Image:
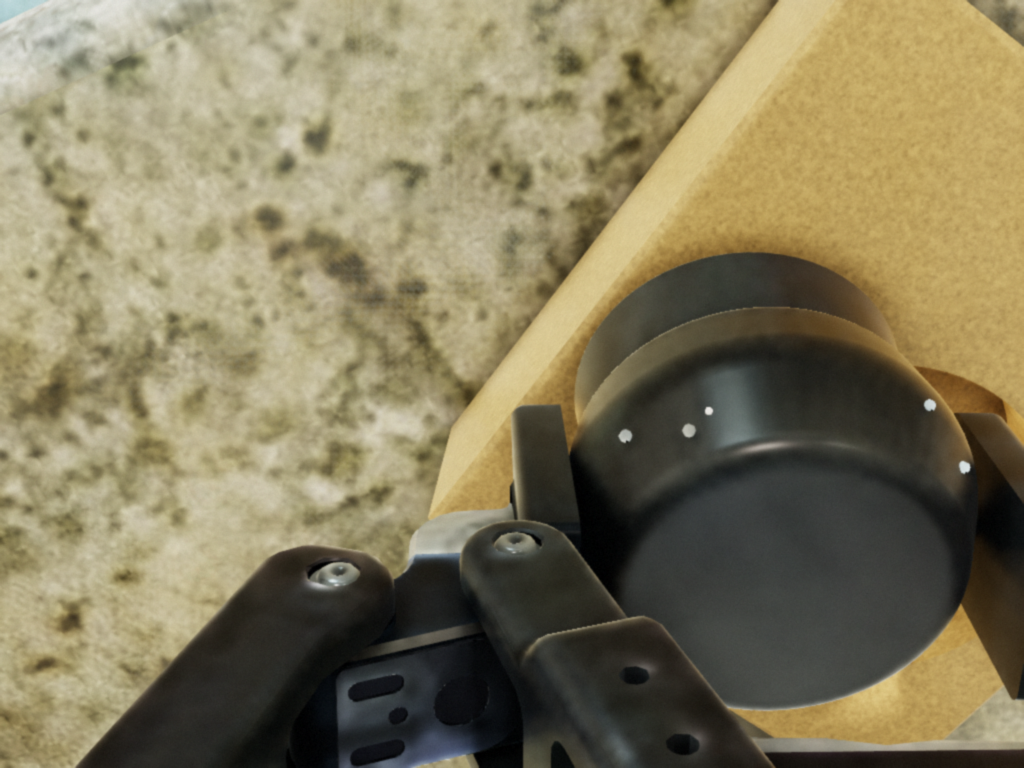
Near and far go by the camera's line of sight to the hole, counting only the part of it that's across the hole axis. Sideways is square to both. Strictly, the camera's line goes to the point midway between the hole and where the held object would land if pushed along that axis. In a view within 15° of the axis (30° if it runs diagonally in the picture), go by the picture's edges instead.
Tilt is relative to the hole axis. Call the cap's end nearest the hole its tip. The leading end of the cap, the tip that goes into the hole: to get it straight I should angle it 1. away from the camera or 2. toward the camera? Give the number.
1

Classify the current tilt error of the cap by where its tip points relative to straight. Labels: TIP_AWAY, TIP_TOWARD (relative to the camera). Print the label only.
TIP_TOWARD

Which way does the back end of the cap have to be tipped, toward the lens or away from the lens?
Toward the lens

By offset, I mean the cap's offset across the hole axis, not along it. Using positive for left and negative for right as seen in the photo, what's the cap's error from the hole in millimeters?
+14 mm

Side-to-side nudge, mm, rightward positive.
14 mm

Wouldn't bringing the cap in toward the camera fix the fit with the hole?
No

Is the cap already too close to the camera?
Yes
